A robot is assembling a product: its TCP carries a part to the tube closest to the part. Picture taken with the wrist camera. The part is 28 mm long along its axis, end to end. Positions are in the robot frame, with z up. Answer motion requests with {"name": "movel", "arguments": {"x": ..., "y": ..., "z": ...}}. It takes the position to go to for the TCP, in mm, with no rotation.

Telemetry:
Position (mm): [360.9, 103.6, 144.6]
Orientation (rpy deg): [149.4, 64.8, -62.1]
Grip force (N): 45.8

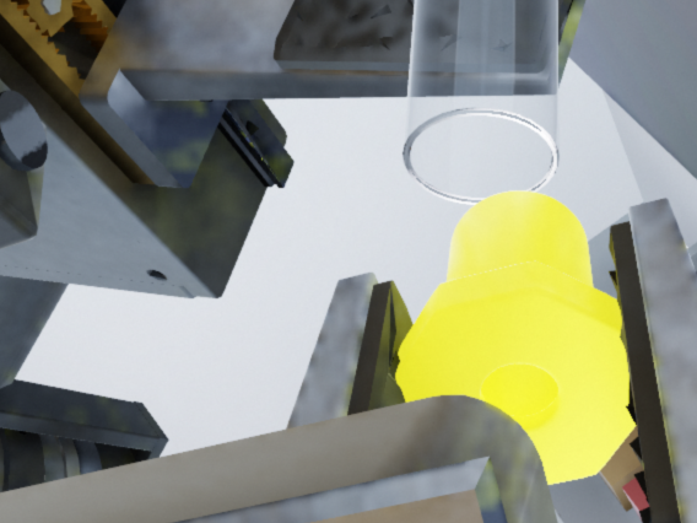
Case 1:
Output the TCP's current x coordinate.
360.9 mm
